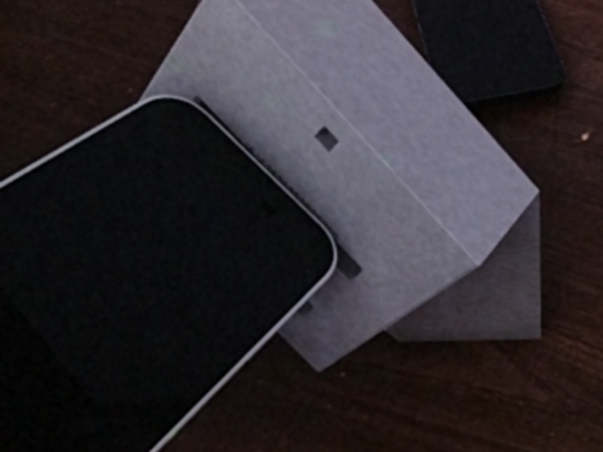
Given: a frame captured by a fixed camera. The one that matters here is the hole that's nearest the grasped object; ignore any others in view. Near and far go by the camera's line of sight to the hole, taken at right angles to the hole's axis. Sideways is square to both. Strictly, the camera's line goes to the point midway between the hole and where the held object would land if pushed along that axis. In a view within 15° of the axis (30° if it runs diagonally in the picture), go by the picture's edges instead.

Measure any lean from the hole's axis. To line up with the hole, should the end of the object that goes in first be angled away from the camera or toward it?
away

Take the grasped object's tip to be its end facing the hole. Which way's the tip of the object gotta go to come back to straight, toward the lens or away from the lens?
Away

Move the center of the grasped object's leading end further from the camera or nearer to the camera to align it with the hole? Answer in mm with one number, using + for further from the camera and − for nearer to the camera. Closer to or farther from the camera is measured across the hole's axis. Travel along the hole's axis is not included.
4.0

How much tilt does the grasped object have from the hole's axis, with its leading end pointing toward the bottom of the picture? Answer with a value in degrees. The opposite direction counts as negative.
-2

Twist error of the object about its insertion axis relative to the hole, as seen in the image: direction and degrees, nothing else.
counterclockwise 2°

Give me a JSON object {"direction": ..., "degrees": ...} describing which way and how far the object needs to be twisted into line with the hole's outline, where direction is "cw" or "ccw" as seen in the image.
{"direction": "cw", "degrees": 2}
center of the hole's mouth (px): (276, 191)
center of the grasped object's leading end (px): (263, 174)
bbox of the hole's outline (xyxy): [186, 94, 364, 281]
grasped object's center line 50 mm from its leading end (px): (133, 274)
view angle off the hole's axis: 52°
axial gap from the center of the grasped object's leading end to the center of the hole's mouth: 3.0 mm
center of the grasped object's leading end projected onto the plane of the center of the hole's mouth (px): (269, 169)
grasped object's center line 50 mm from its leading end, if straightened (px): (133, 267)
